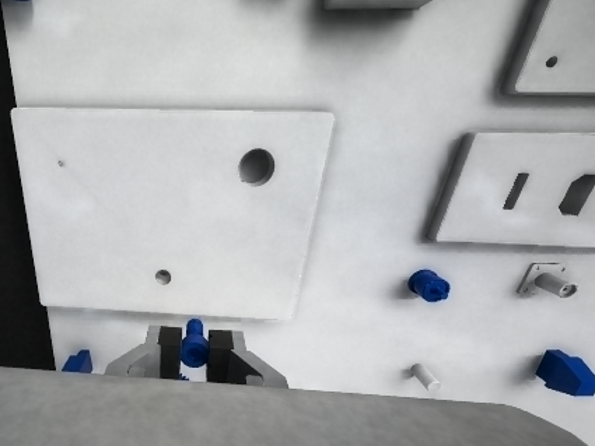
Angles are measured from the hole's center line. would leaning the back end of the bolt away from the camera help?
yes
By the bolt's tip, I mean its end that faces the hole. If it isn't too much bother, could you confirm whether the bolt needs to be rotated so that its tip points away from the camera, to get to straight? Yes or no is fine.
No
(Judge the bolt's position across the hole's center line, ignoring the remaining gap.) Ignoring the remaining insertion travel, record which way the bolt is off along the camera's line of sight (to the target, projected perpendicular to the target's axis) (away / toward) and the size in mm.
Away, 9.3 mm
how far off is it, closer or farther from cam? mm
farther, 9.3 mm
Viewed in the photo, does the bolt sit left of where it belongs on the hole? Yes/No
No
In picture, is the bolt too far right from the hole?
Yes
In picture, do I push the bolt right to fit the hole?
No
